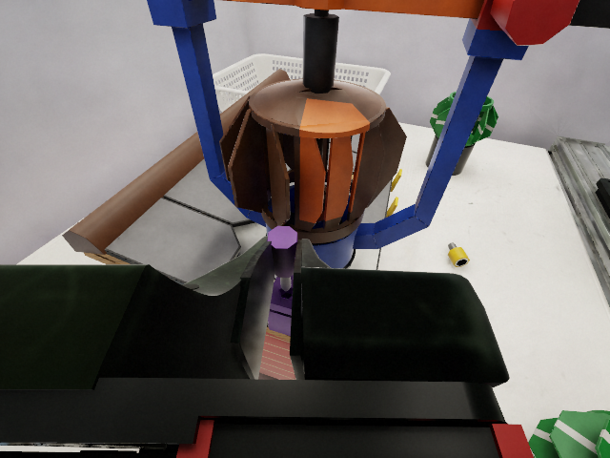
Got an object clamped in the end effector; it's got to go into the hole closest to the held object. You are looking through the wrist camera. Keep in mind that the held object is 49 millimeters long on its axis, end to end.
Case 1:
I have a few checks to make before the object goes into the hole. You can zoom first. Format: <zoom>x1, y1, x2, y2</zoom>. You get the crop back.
<zoom>230, 230, 330, 330</zoom>
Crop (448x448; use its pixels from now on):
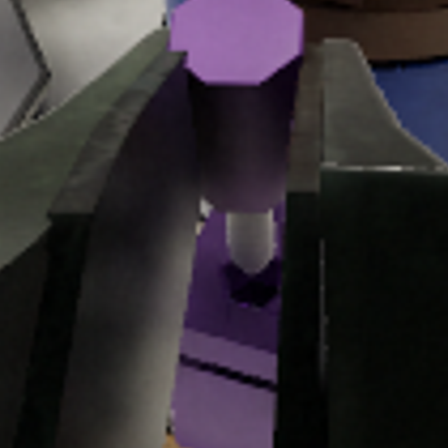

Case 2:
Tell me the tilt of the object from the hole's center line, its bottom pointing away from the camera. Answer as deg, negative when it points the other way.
4.5

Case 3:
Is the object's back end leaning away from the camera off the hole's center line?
No

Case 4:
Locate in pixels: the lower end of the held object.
(253, 264)

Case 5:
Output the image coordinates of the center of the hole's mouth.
(254, 278)

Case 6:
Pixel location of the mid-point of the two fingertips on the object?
(241, 26)

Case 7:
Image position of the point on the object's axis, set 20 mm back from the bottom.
(247, 182)

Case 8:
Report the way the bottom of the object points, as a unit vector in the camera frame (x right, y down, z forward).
[-0.01, 0.66, 0.75]

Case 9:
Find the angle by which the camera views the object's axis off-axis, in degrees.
29.6°

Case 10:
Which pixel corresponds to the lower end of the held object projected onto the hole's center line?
(254, 264)

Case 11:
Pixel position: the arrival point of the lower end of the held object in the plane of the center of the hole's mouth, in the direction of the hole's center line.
(253, 278)
